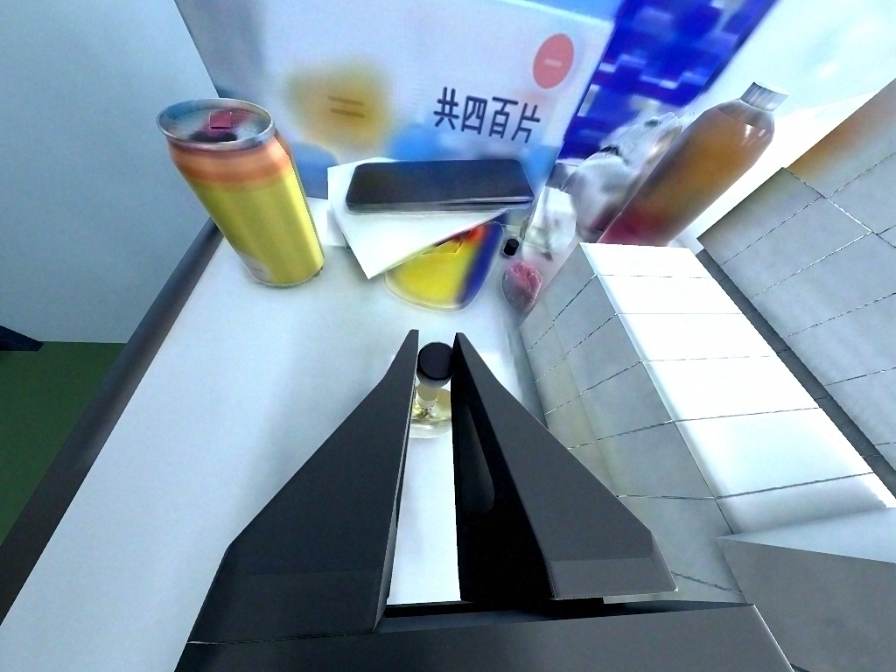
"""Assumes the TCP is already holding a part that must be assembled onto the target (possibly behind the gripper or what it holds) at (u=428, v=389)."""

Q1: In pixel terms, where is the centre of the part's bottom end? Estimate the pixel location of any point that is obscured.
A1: (434, 370)
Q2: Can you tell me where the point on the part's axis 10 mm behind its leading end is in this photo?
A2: (436, 363)
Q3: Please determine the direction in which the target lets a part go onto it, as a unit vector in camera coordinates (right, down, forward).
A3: [-0.15, 0.51, 0.85]
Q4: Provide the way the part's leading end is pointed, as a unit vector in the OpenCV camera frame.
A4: [-0.14, 0.38, 0.91]
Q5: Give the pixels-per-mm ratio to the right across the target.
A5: 2.0
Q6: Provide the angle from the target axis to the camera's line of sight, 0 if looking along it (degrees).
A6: 20°
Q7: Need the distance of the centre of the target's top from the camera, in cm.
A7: 13.4 cm
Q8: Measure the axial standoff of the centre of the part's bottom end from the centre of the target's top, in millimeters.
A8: 29.3 mm
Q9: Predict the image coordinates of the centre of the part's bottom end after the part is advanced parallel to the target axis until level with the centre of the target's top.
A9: (428, 393)
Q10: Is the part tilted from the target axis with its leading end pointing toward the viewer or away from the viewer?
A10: away
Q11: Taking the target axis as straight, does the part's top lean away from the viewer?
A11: no
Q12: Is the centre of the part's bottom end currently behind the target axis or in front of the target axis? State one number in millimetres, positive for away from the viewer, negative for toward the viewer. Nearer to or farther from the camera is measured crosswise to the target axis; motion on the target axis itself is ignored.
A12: -1.8
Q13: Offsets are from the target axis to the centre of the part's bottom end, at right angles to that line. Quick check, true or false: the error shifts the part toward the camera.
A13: True
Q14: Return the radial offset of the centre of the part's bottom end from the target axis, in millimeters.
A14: 1.9 mm
